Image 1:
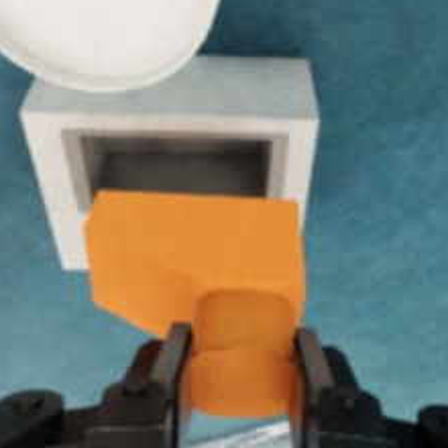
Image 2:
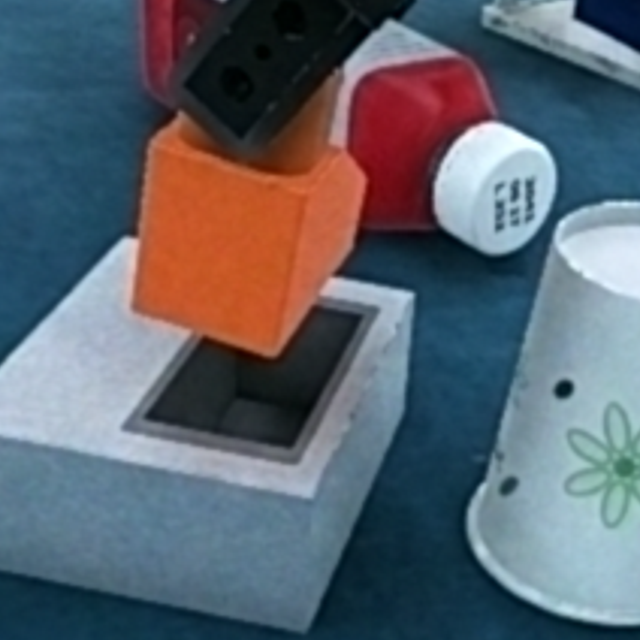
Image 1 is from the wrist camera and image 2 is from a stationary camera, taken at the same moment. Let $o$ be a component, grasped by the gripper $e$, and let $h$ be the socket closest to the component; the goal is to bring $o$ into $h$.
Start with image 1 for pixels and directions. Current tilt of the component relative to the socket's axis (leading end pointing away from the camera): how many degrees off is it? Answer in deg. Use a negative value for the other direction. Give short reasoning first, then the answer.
If it were straight, the component would be seen about 48° from end-on
It's seen about 41° from end-on
Its back end leans 48 - 41 = 7° toward the camera, so its leading end points away from the camera
Final answer: 7
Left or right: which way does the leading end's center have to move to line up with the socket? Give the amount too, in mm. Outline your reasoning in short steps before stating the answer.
Leading end at [198, 233], socket at [178, 175]
Gap along the axis ≈ 27.9 mm
Pushed straight in, it lands at [202, 176]
Its miss has a component of 23.7 px right
Scale that way ≈ 2.73 px/mm
Offset = 23.7 / 2.73 = 8.7 mm
Final answer: left, 8.7 mm
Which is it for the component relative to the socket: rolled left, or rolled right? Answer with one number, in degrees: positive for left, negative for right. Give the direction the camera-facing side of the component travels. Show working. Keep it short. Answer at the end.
Across its leading end, its midline runs from [102, 228] to [294, 238]
Matched to the socket, that would run from [102, 229] to [294, 237]
So it's rolled about 0°
Final answer: 0
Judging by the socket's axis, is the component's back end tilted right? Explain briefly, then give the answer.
Leading end at [198, 233]
30 mm back along its center line: [188, 300]
If it were straight, that would be at [194, 310]
The difference has a component of 6.1 px left
At about 3.45 px/mm, that's 6.1 / 3.45 = 1.8 mm
Its back end leans asin(1.8 / 30) = 3° that way, so its leading end points right
Final answer: no
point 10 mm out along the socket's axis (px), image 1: [176, 194]
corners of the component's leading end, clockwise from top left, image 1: [97, 189], [298, 199], [289, 273], [106, 264]
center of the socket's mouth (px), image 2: [262, 362]
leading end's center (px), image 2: [250, 276]
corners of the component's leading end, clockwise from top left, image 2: [229, 206], [352, 246], [274, 359], [127, 311]
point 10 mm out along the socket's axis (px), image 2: [262, 327]
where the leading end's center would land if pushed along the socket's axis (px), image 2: [248, 379]
